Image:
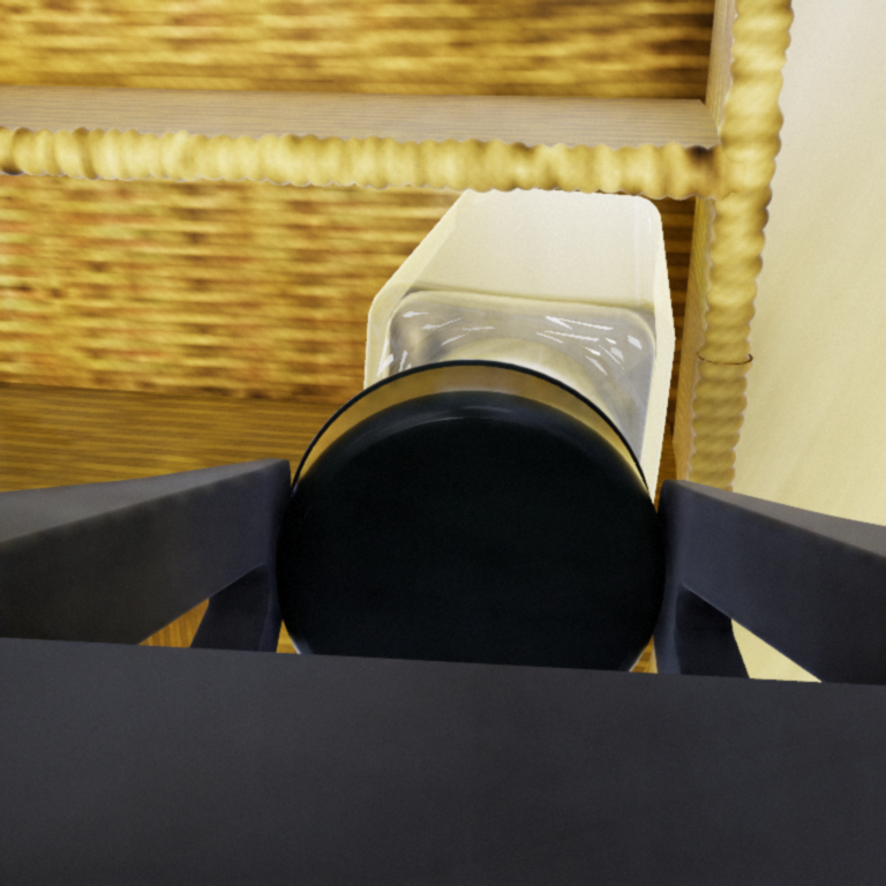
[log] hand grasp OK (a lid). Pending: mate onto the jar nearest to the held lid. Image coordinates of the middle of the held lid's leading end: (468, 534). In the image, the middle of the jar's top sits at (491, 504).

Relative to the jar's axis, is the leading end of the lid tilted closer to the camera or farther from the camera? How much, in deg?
6 degrees farther
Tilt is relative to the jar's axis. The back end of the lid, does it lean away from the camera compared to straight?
No
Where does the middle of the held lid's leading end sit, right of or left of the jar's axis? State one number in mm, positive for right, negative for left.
-1.6
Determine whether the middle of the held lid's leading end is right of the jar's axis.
no
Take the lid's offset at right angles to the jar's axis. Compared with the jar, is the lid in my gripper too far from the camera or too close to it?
It's too far from the camera.
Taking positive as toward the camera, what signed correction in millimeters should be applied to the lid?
+2.3 mm
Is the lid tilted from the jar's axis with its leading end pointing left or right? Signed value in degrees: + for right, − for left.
-8
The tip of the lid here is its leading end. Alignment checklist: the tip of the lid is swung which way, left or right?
left
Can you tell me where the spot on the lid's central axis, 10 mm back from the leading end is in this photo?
(469, 572)
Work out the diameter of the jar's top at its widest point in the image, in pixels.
310
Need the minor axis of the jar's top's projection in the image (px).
272
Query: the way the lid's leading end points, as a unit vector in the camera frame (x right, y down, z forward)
[0.01, -0.33, 0.94]
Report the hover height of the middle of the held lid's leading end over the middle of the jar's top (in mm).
4.8
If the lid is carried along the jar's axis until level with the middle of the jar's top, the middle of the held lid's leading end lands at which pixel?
(474, 516)
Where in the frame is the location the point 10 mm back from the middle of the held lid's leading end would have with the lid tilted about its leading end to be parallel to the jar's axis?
(455, 577)
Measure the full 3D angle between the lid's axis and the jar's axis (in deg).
10
